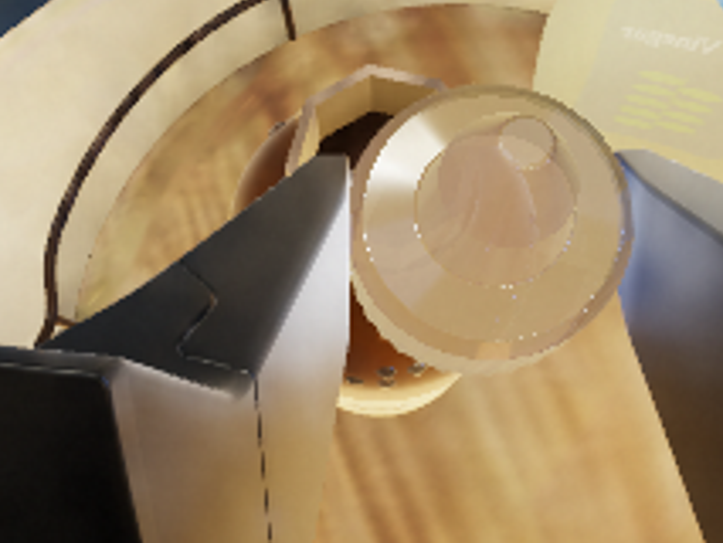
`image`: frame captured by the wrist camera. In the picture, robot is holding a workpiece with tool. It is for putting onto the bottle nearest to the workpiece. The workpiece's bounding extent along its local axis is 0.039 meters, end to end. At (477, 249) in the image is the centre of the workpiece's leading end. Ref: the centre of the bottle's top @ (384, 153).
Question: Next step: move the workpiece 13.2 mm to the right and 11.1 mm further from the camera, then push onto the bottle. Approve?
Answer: No. That move goes the wrong way. Shift the workpiece 13.2 mm to the left and 11.1 mm further from the camera. Then push it straight on.

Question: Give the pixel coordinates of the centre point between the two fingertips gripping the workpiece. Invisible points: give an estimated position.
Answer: (460, 198)

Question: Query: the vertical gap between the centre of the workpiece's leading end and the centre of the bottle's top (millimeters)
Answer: 3.9

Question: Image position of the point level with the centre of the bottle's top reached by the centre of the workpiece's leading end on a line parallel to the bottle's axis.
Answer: (473, 256)

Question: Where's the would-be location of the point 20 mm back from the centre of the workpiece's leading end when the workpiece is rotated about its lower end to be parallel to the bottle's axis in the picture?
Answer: (497, 203)

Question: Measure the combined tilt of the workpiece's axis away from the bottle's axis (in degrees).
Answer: 0
